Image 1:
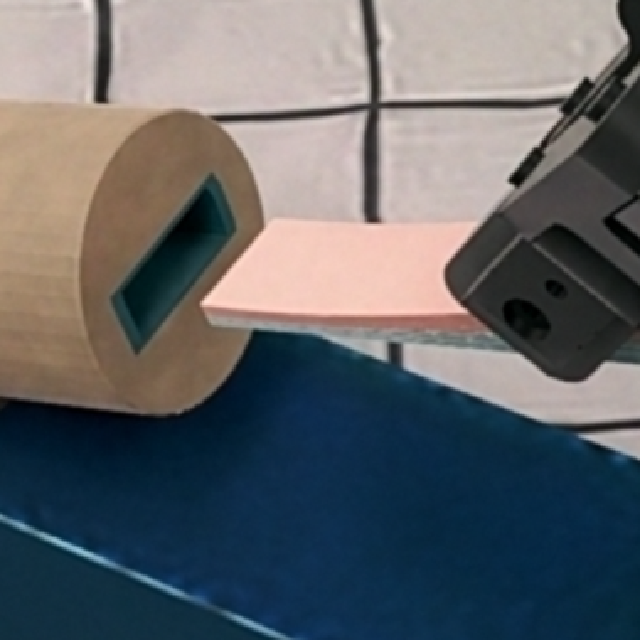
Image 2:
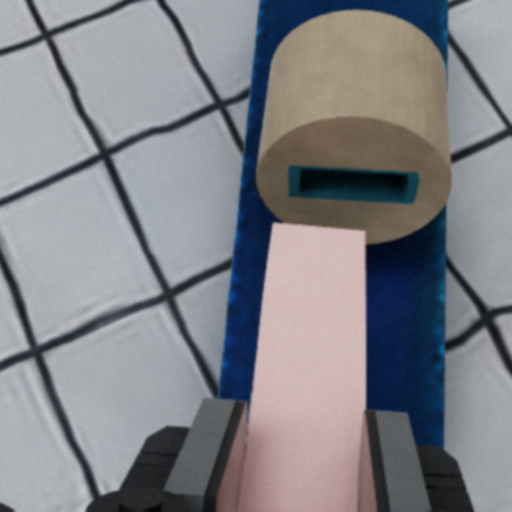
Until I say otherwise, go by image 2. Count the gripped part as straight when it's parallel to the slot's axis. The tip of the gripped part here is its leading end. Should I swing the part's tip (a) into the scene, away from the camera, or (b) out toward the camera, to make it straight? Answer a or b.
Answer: b
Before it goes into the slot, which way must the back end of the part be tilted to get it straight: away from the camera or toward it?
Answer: The back end must be tilted 4° away from the camera.
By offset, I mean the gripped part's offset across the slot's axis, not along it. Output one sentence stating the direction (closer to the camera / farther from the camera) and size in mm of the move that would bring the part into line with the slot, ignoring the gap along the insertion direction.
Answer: Move it 5.6 mm farther from the camera.
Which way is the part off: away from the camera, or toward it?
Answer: toward
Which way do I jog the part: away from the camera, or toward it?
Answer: away
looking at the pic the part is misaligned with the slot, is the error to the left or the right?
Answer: to the left
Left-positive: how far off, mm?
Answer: 6.6 mm
